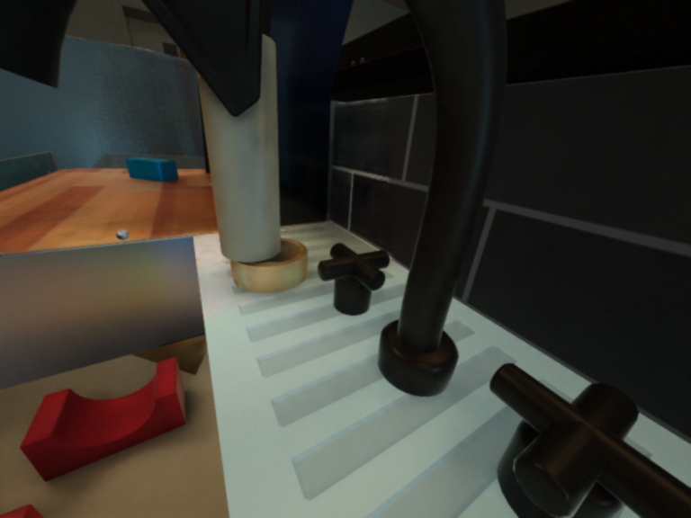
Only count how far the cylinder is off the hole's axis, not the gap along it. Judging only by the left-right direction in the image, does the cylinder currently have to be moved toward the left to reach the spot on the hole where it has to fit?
No
